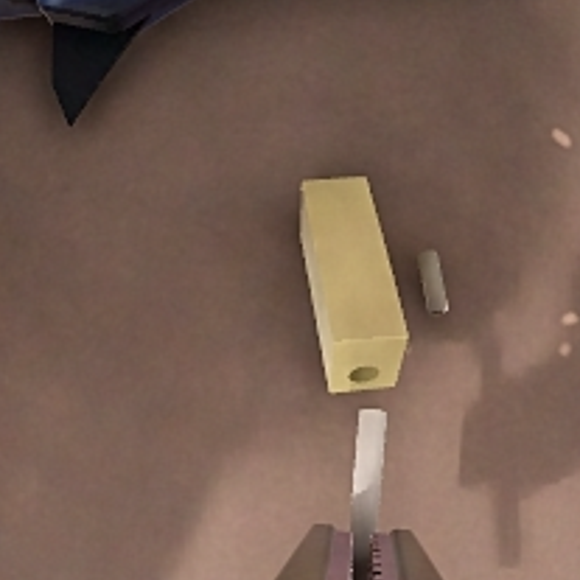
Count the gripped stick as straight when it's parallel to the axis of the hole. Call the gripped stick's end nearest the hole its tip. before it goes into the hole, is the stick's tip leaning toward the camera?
yes
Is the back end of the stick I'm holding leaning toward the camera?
No.
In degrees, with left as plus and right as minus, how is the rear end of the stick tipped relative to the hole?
+15°
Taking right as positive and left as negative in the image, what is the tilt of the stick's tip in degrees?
15°
